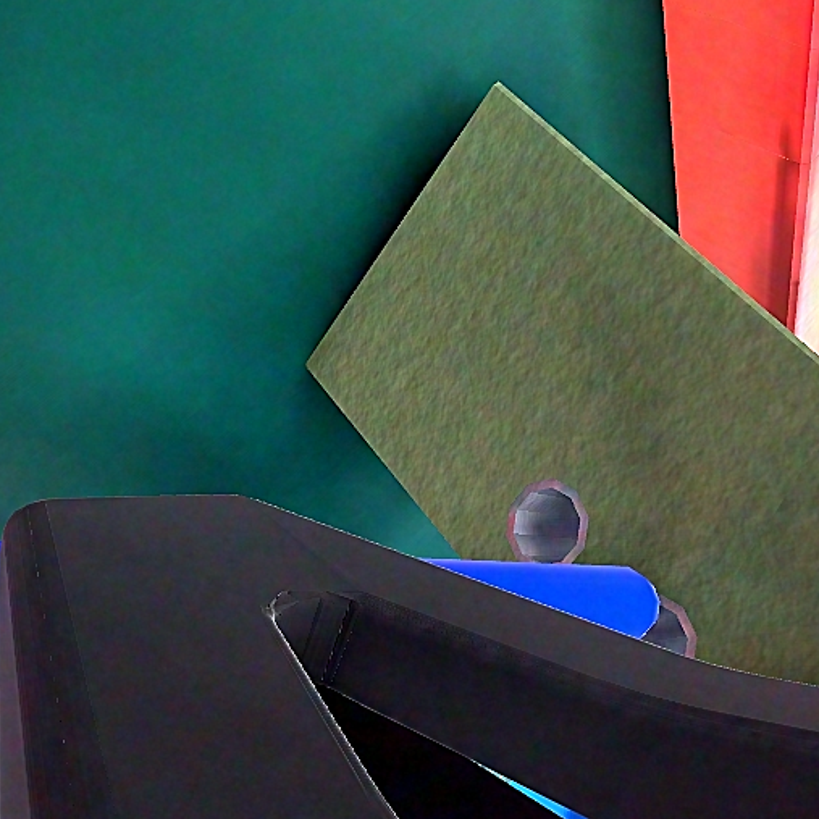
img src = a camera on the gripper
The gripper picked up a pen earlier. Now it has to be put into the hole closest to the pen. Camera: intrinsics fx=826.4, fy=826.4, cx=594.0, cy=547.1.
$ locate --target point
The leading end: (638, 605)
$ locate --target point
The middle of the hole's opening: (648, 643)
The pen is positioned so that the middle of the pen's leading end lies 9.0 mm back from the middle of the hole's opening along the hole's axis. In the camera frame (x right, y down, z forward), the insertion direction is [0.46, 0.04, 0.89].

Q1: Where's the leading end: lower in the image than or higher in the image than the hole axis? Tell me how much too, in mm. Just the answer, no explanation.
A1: Higher, 4.1 mm
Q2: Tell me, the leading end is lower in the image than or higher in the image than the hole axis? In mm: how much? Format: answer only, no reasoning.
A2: Higher, 4.1 mm
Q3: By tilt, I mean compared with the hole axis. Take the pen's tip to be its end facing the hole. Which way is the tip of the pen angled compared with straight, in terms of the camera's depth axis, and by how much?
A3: Toward the camera, 15°
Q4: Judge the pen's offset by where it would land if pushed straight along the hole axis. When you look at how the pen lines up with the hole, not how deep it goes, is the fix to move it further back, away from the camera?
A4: Yes
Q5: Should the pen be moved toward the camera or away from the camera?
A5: away from the camera
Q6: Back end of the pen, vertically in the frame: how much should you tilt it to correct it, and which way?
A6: 3°, down
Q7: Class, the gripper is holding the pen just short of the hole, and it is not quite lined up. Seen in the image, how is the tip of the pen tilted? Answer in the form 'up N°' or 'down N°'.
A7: down 3°
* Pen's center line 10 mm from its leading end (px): (570, 606)
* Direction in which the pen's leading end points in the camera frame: [0.67, 0.04, 0.74]
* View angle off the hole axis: 24 degrees
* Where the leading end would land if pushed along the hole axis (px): (671, 603)
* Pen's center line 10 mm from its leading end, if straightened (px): (593, 608)
